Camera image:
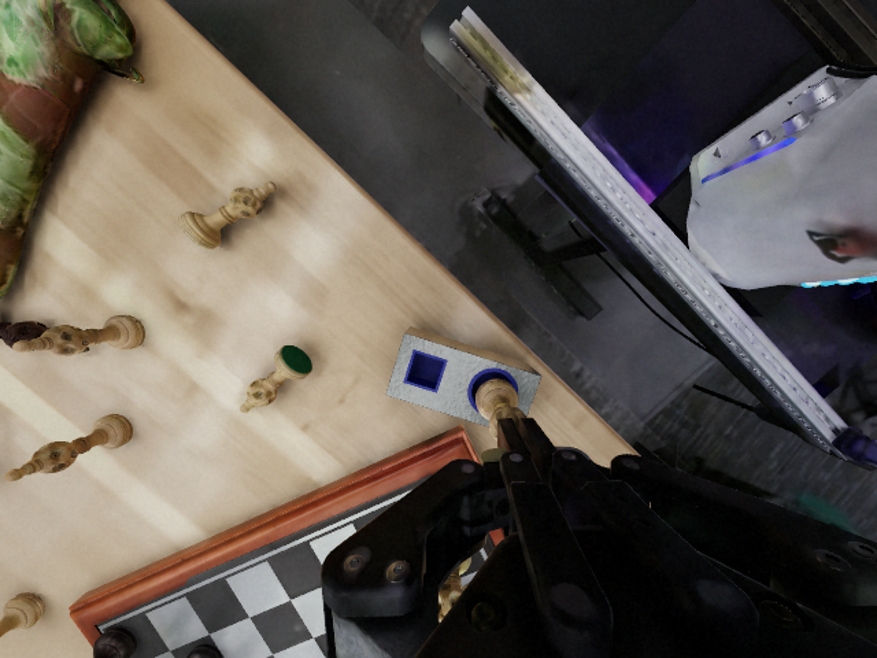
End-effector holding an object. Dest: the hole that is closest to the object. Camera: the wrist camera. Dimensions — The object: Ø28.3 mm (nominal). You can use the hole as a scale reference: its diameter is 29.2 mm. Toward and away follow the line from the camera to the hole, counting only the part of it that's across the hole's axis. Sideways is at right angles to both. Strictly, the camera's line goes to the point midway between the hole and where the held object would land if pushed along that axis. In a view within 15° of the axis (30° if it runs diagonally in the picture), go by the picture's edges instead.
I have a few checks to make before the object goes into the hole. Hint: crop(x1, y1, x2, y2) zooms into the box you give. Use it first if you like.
crop(420, 330, 560, 470)
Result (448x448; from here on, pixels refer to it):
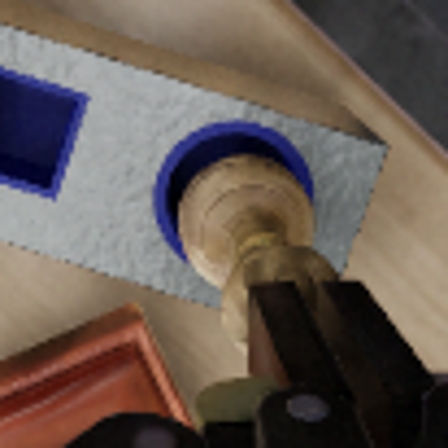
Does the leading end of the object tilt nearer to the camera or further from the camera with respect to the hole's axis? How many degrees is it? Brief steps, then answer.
Leading end at (243, 217)
30 mm back along its center line: (270, 275)
If it were straight, that would be at (268, 273)
The difference has a component of 2.9 px further from the camera
At about 5.2 px/mm, that's 2.9 / 5.2 = 0.6 mm
Its back end leans asin(0.6 / 30) = 1° that way, so its leading end points nearer to the camera
=> 1° nearer
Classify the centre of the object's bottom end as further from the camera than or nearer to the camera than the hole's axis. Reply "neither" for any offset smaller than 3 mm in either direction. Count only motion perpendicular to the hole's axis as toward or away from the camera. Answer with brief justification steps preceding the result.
Leading end at (243, 217), hole at (233, 199)
Gap along the axis ≈ 1.5 mm
Pushed straight in, it lands at (241, 215)
Its miss has a component of 17.9 px further from the camera
Scale that way ≈ 4.5 px/mm
Offset = 17.9 / 4.5 = 4.0 mm
=> further
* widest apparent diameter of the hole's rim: 136 px
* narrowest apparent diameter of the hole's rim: 131 px
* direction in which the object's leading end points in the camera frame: [0.01, -0.14, 0.99]
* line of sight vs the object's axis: 22°
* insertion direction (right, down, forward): [0.02, -0.12, 0.99]
